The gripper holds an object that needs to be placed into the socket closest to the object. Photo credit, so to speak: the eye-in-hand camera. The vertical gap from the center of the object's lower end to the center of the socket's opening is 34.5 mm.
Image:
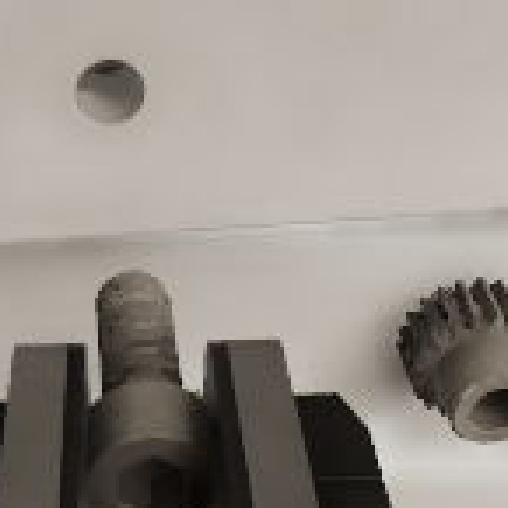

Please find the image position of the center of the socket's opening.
[109, 93]
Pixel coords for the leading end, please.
[132, 301]
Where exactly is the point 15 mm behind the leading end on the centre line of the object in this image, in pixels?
[142, 391]
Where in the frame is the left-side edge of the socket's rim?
[74, 99]
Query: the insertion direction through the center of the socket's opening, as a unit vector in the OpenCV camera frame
[-0.06, -0.70, 0.71]
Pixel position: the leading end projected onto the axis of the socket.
[131, 252]
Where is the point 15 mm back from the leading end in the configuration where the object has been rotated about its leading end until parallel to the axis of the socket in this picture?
[144, 393]
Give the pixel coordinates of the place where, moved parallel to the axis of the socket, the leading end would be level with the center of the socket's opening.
[110, 139]
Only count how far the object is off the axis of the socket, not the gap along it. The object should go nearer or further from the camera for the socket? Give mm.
Nearer, 6.6 mm.
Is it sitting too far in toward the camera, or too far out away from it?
Too far out away from it
